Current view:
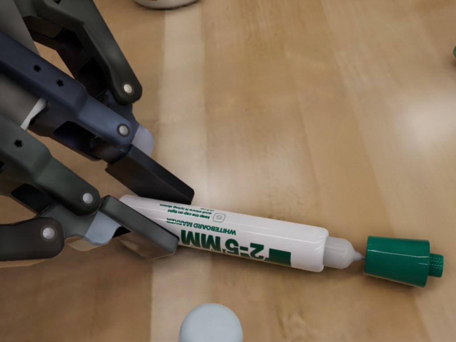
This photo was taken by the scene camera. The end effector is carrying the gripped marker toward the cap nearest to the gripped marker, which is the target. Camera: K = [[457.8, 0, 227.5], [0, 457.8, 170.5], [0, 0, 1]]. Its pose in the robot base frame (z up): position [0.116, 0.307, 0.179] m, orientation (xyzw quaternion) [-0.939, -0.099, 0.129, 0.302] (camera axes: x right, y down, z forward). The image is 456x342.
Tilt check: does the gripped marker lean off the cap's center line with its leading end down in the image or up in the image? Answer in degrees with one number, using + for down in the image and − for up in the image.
+1
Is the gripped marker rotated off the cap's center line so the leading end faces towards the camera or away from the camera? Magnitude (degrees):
0°
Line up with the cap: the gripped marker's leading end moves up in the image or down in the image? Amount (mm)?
1.4 mm up
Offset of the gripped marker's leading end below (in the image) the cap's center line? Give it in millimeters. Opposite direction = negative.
+1.4
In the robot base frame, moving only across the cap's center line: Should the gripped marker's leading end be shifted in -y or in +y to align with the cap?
+y
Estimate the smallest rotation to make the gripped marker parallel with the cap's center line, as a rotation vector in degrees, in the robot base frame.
[0, -1, 1]
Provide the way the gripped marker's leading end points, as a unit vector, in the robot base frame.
[1.00, -0.02, -0.01]
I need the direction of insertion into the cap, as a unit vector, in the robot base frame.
[1.00, 0.00, 0.00]
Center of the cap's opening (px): (365, 254)
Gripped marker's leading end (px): (364, 257)
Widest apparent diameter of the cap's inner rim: 35 px
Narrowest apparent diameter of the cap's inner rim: 0 px
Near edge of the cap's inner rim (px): (365, 254)
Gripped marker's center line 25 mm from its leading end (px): (300, 246)
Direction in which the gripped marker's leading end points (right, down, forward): [0.94, 0.13, -0.31]
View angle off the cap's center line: 90°
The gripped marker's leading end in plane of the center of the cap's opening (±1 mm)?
Yes
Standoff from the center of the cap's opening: 0.3 mm
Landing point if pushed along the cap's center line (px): (365, 258)
